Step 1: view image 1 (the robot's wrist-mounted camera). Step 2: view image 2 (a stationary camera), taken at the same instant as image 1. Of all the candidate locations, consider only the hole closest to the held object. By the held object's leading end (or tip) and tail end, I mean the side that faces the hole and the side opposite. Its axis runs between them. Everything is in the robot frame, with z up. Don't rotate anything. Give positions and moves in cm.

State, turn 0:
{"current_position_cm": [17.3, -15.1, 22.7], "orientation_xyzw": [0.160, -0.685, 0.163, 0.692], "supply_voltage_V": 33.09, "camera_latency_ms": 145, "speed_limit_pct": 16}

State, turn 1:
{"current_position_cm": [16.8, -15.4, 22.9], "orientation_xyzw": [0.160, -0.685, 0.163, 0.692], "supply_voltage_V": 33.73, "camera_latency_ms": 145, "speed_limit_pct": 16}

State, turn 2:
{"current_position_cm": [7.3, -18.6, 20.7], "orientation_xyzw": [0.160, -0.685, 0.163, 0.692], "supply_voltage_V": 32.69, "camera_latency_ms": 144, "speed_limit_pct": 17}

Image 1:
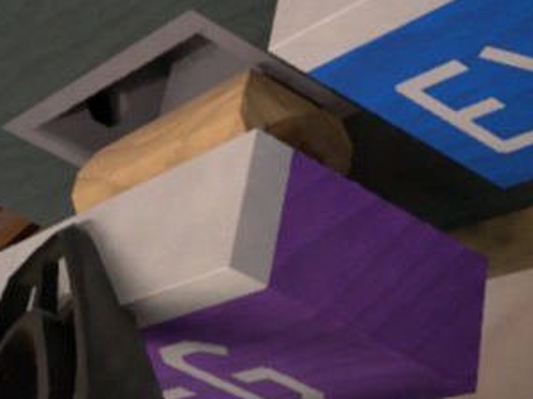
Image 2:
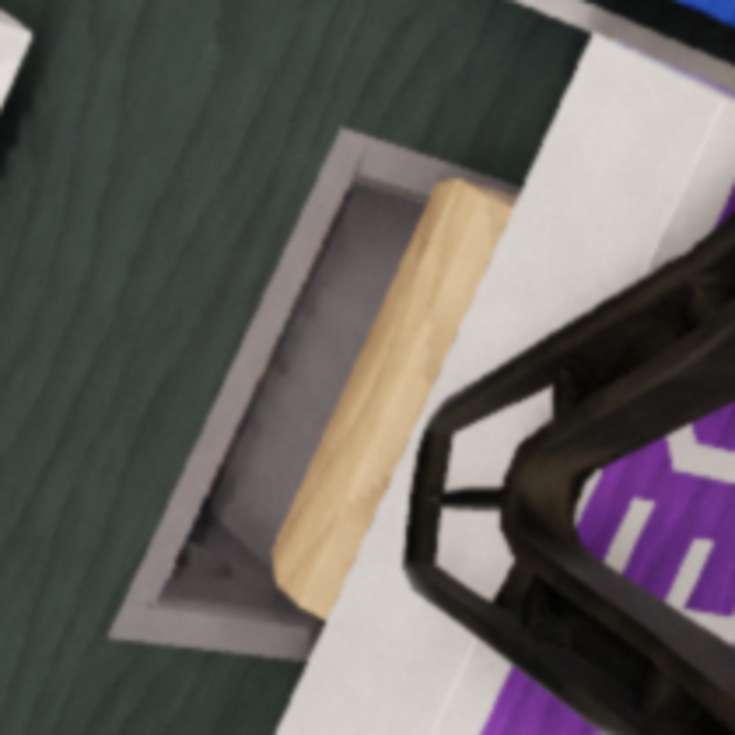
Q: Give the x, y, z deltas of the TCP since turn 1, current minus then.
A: [-9.5, -3.2, -2.2]
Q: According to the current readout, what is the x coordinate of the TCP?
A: 7.3 cm
